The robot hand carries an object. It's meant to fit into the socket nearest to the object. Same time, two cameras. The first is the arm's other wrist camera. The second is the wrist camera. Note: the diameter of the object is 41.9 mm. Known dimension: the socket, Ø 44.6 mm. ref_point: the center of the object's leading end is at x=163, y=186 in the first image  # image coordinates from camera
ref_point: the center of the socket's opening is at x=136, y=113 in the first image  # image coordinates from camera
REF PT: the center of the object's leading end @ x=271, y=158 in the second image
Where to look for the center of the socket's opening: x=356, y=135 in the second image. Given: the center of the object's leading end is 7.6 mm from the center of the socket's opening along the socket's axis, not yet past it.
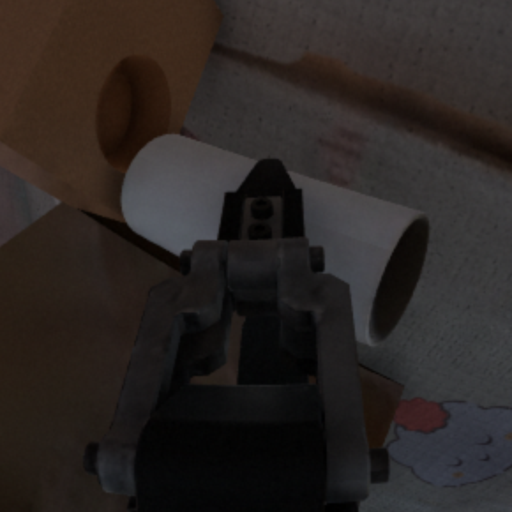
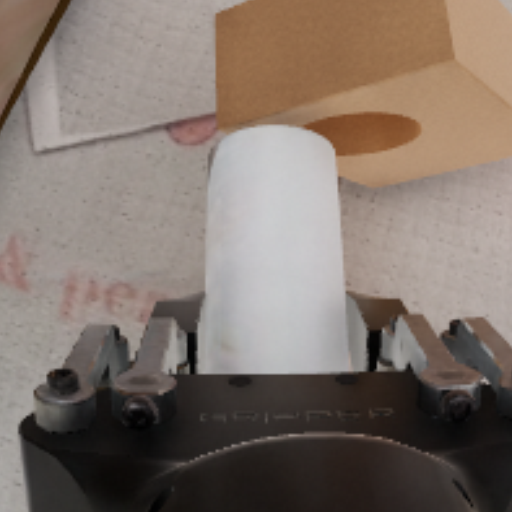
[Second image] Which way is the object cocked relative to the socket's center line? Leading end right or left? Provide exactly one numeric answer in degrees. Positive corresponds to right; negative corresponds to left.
0

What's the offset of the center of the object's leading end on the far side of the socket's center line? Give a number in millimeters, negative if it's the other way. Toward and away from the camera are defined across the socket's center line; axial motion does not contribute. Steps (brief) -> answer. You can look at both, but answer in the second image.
The second image: leading end at x=271, y=158, socket at x=356, y=135
The first image: leading end at x=163, y=186, socket at x=136, y=113
Let g be the gap along the axis, d the offset away from the second image's camera, and s the offset to the right in the second image
s ≈ -28.8 mm
In the second image it looks 5.1 mm out along the axis: 0.95 g + 0.31 d + 0.02 s = 5.1
In the first image it looks 26.3 mm across the axis (down is positive): -0.59 d - 0.81 s = 26.3
Solving: g = 7.6 mm, d = -5.0 mm
=> -5.0

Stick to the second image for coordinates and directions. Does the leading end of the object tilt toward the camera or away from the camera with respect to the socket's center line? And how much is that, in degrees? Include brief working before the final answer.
If it were straight, the object would be seen about 73° from end-on
It's seen about 61° from end-on
Its rear end leans 73 - 61 = 12° toward the camera, so its leading end points away from the camera
=> 12° away

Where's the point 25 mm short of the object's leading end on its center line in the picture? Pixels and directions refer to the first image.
x=211, y=207

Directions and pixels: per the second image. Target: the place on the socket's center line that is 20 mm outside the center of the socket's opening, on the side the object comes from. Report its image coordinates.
x=361, y=193

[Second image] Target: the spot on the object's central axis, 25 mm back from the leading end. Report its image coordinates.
x=273, y=228

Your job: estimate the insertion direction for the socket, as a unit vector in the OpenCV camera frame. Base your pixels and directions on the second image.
[-0.02, -0.94, 0.35]

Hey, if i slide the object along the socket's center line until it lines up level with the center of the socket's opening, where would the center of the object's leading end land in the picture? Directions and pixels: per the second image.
x=270, y=136

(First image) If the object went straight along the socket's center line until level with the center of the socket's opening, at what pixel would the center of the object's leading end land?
x=147, y=182

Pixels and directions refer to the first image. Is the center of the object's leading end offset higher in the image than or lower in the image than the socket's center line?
lower

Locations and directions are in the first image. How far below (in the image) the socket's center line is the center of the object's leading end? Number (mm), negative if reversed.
+25.2
